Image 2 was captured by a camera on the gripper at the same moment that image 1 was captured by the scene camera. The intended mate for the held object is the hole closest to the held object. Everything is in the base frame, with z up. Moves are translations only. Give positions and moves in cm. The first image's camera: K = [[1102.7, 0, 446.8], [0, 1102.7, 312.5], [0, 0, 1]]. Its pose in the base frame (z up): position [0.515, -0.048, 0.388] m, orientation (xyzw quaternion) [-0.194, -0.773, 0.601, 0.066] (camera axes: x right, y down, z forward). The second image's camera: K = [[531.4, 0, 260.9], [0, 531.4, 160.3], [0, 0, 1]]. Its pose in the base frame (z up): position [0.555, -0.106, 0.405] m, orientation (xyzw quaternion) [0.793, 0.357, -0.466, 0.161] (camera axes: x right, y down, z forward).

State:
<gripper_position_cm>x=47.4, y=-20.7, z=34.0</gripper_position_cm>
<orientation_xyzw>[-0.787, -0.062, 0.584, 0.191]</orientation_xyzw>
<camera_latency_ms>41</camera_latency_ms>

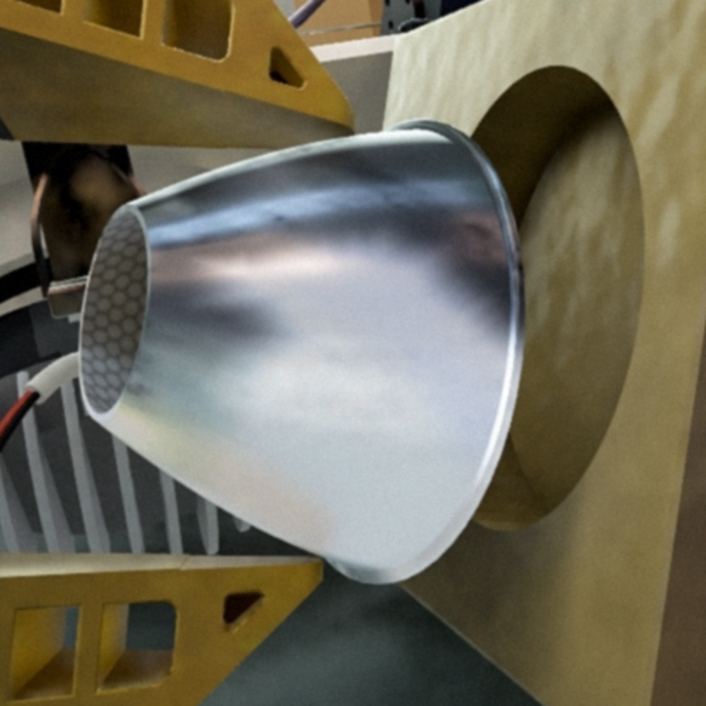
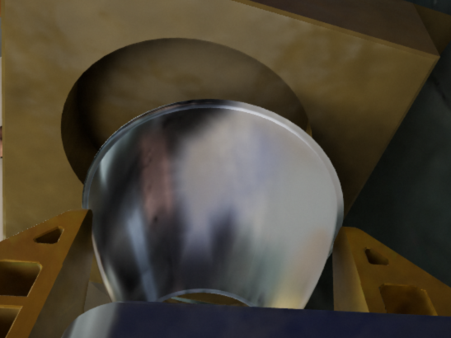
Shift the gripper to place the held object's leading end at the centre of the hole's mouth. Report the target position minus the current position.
x=-2.1, y=0.5, z=0.5
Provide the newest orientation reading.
[-0.787, -0.062, 0.584, 0.191]
